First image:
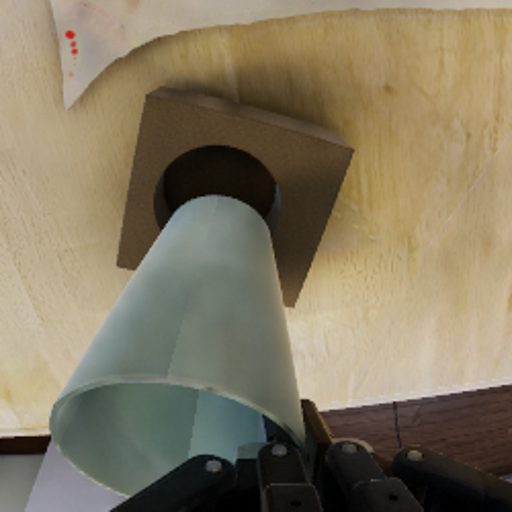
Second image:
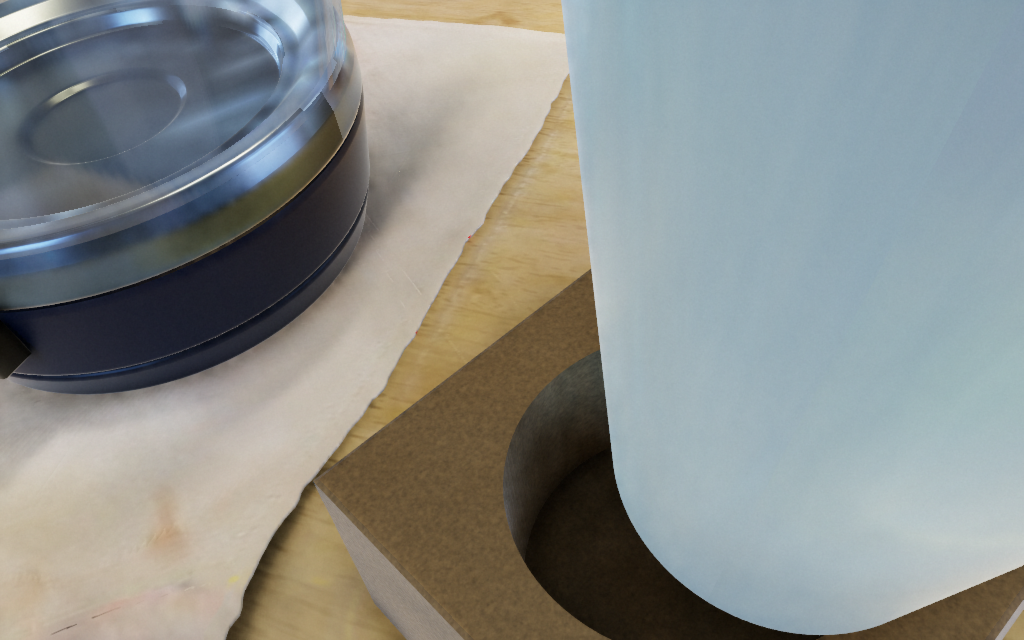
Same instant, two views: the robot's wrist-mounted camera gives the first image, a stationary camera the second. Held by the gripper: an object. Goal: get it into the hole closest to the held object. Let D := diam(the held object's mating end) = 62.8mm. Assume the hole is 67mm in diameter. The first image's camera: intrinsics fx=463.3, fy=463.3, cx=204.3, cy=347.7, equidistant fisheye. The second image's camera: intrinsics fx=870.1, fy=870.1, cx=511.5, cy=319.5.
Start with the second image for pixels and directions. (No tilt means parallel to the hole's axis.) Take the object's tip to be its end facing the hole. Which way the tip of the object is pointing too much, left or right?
It points too much to the left.
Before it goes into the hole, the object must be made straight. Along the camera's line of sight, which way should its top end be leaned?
Away from the camera
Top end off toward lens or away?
toward
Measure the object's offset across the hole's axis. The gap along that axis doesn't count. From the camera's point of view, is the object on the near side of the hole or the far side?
The near side.
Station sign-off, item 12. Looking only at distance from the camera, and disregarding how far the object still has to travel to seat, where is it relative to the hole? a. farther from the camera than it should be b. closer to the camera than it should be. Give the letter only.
b
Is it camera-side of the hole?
Yes.
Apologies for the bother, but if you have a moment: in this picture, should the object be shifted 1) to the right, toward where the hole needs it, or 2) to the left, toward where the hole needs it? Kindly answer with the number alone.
2
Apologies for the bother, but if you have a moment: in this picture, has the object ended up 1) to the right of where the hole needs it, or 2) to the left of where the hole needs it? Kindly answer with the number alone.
1
